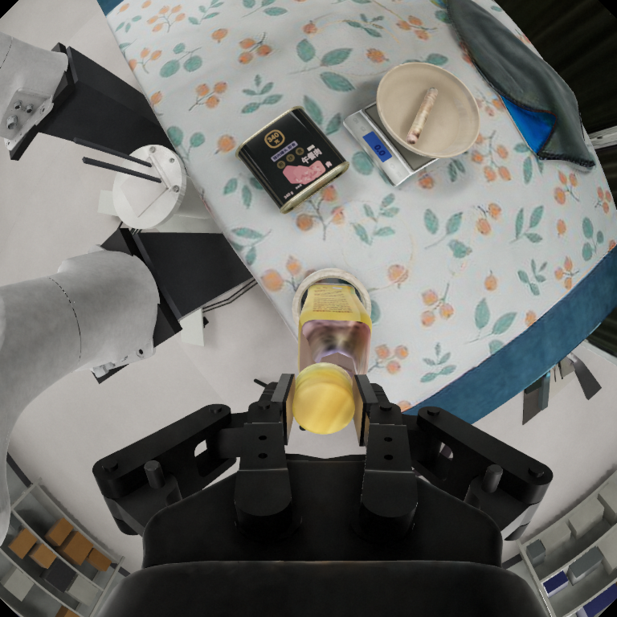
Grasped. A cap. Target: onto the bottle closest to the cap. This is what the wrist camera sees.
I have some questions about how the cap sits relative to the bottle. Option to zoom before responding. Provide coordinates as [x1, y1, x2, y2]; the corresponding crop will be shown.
[230, 330, 380, 480]
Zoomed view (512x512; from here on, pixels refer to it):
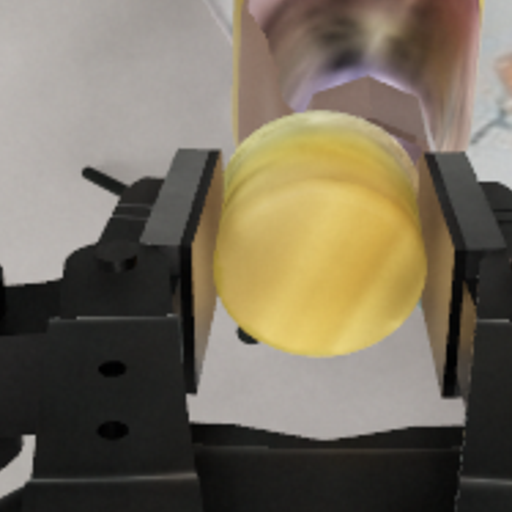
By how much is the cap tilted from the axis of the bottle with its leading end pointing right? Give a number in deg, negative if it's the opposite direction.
0
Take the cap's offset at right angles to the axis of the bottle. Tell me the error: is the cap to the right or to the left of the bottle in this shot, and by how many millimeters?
To the left, 7.7 millimeters
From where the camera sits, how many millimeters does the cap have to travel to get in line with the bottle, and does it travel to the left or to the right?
7.7 mm, to the right
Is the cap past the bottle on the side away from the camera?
No
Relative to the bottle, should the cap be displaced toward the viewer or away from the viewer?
Away from the viewer
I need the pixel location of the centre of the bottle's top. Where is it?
(366, 189)
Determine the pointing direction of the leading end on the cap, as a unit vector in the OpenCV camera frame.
[0.04, -0.25, 0.97]
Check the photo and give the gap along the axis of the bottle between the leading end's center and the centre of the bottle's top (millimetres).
7.1
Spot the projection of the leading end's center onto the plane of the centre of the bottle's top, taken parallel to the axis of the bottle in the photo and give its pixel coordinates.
(320, 180)
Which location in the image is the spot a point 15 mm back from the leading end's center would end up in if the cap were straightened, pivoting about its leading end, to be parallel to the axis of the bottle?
(319, 250)
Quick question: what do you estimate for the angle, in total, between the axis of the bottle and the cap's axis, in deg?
1
